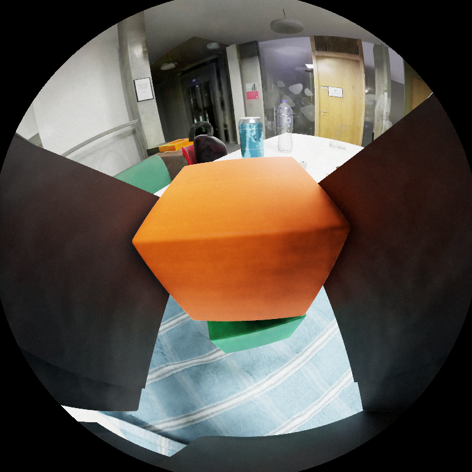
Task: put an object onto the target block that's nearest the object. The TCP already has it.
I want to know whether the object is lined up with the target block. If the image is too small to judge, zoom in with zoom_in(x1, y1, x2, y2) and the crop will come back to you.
zoom_in(110, 160, 390, 440)
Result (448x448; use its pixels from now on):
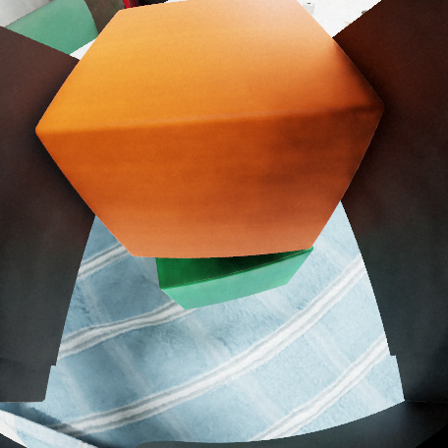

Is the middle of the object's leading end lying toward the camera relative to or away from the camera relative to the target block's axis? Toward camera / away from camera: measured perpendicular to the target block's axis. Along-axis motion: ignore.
away

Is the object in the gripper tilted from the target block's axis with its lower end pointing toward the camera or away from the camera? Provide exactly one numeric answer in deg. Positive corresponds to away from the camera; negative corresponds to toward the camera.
0.1

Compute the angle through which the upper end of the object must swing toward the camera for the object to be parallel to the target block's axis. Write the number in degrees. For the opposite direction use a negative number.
-0.1

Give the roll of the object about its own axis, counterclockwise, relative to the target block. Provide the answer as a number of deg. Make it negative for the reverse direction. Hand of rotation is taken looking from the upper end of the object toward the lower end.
-12.0

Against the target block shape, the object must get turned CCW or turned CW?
CCW

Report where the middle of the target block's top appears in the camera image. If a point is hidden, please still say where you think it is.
(220, 205)

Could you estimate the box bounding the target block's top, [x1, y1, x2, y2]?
[145, 139, 316, 289]

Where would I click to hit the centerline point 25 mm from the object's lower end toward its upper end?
(213, 126)

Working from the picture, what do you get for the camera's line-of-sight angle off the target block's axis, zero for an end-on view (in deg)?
29.7

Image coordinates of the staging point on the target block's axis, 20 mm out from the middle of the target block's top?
(217, 171)

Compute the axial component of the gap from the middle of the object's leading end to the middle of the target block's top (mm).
11

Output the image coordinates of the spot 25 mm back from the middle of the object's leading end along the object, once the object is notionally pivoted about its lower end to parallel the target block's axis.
(213, 126)

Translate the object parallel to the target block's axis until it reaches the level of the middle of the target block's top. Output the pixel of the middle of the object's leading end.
(220, 200)

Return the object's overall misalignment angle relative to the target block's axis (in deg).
0.1
